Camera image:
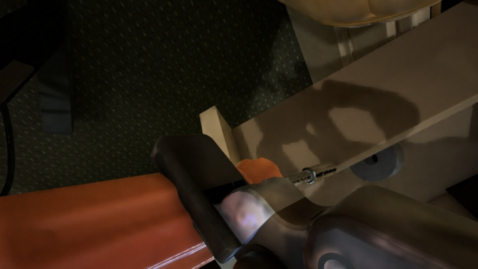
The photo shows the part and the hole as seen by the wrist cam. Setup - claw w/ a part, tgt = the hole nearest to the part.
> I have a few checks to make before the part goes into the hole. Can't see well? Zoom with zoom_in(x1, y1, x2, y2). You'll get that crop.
zoom_in(310, 110, 410, 210)
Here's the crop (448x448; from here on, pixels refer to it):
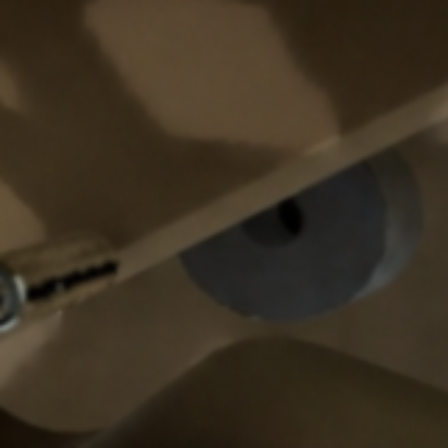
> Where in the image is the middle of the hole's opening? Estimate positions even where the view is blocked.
(270, 219)
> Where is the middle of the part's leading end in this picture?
(113, 252)
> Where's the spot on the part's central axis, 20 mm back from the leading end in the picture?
(65, 268)
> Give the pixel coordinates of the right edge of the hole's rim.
(302, 220)
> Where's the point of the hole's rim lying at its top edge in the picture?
(270, 190)
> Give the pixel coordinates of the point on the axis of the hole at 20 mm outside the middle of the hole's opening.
(244, 224)
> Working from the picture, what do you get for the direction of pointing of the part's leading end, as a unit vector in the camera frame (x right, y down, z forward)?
[0.63, -0.02, 0.77]
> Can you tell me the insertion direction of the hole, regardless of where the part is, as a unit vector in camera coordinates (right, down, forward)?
[0.65, 0.01, 0.76]
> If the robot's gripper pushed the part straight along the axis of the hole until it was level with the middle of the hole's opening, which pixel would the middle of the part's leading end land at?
(277, 217)
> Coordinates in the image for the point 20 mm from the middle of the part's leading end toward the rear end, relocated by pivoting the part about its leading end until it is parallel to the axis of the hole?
(61, 263)
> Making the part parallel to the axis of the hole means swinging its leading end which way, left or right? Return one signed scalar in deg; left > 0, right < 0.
-1
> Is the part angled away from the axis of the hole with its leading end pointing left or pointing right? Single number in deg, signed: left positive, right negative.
+1
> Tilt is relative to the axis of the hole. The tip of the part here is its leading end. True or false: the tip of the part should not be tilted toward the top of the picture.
True
